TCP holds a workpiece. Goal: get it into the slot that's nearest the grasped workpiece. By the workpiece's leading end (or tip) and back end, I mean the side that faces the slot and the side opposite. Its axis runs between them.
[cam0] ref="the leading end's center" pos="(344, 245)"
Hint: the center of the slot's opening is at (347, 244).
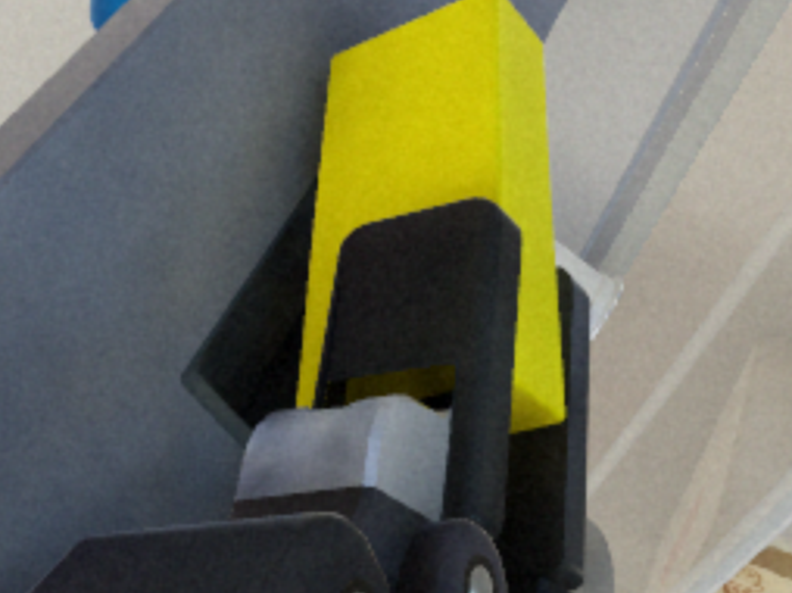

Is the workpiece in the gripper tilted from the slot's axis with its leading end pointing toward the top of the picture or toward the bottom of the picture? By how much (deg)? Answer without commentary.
4° down
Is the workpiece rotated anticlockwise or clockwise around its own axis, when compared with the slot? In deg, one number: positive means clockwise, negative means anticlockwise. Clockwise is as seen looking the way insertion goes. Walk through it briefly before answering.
Across its leading end, its midline runs from (327, 453) to (357, 81)
Matched to the slot, that would run from (277, 410) to (393, 124)
So it's rolled about 19° anticlockwise
Answer: -19
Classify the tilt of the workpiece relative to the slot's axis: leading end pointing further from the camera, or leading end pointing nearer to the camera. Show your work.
Leading end at (344, 245)
20 mm back along its center line: (469, 202)
If it were straight, that would be at (455, 218)
The difference has a component of 20.1 px further from the camera
At about 4.79 px/mm, that's 20.1 / 4.79 = 4.2 mm
Its back end leans asin(4.2 / 20) = 12° that way, so its leading end points nearer to the camera
Answer: Nearer
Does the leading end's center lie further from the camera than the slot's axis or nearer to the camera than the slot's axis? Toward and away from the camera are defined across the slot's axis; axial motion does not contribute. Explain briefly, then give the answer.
Leading end at (344, 245), slot at (347, 244)
Gap along the axis ≈ 6.1 mm
Pushed straight in, it lands at (313, 253)
Its miss has a component of 34.9 px nearer to the camera
Scale that way ≈ 4.97 px/mm
Offset = 34.9 / 4.97 = 7.0 mm
Answer: Nearer
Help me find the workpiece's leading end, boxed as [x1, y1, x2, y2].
[290, 53, 384, 473]
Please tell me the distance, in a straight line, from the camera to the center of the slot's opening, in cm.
16.6 cm
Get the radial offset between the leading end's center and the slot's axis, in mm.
7.0
